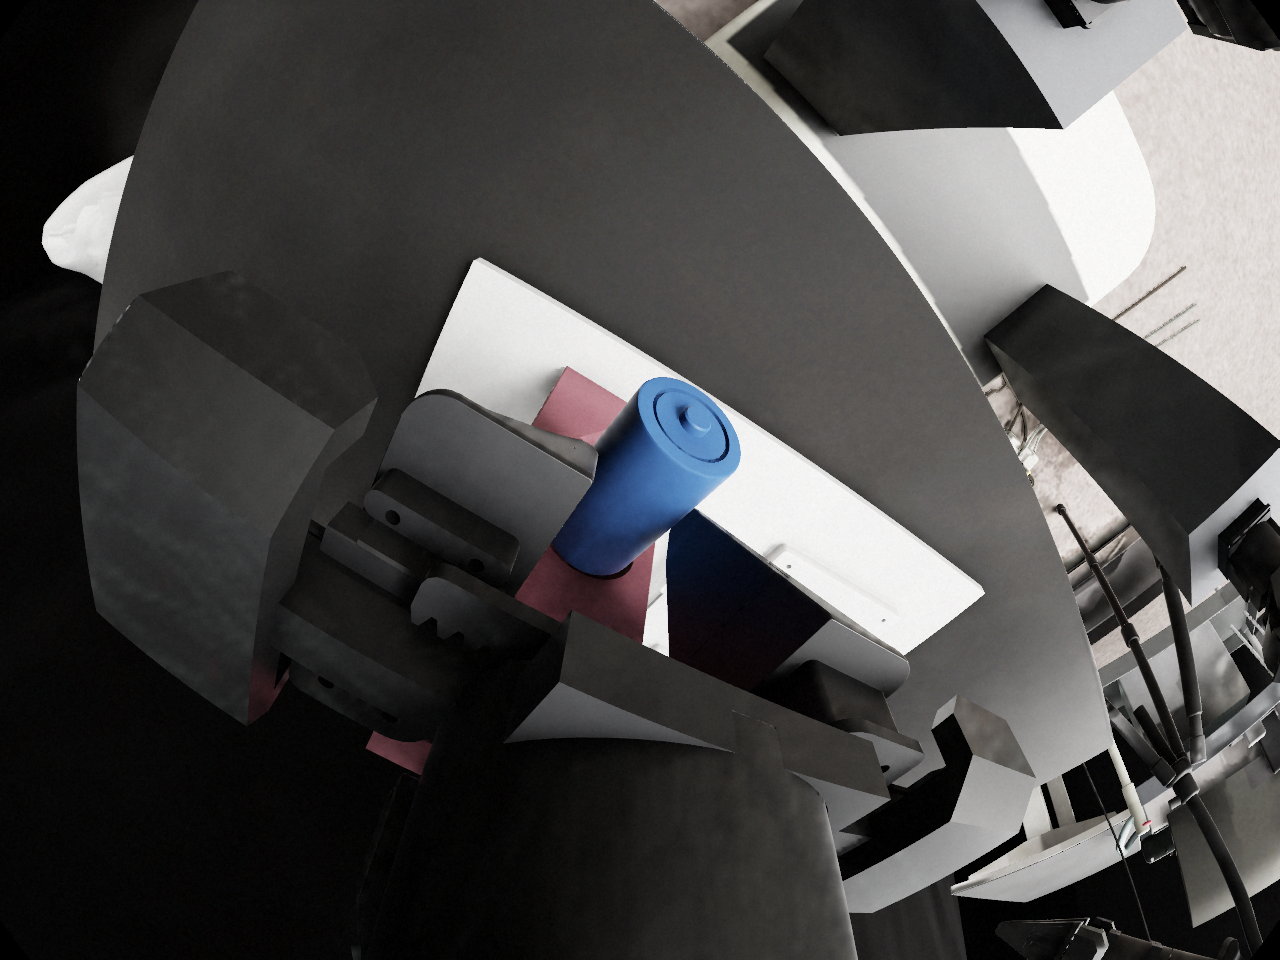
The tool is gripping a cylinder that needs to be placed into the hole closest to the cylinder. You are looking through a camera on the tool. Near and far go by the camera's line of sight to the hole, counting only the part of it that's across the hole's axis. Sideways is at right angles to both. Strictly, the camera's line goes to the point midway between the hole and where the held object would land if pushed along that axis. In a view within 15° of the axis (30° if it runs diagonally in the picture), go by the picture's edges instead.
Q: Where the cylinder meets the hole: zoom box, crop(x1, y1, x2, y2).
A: crop(450, 310, 810, 670)
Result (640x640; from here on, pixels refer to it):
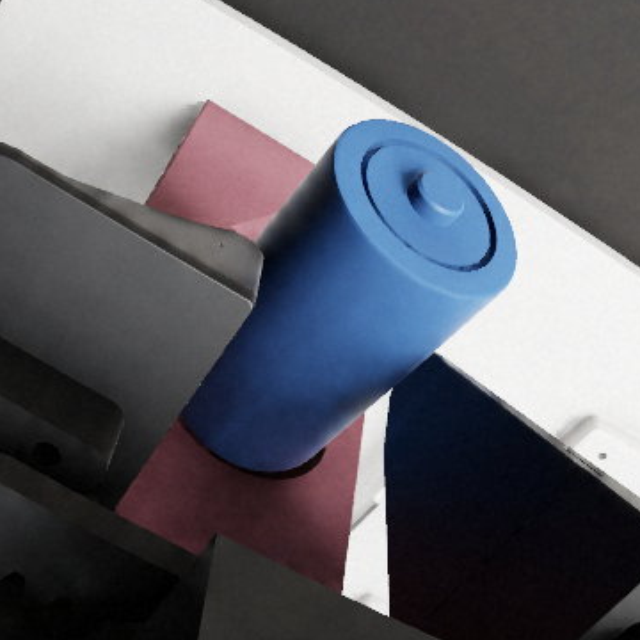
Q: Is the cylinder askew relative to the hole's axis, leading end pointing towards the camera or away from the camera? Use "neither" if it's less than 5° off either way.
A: away
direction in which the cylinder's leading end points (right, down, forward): [-0.52, 0.54, 0.66]
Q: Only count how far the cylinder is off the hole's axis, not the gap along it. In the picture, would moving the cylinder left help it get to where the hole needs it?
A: No
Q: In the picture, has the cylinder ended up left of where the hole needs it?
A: Yes
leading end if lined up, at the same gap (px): (258, 387)
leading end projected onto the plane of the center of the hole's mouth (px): (239, 405)
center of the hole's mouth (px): (247, 400)
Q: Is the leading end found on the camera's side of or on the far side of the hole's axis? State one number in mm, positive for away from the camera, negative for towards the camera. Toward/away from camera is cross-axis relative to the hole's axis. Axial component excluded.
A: -2.7
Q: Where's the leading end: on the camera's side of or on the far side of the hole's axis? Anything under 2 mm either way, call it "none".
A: camera's side
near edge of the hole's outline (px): (207, 451)
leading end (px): (249, 392)
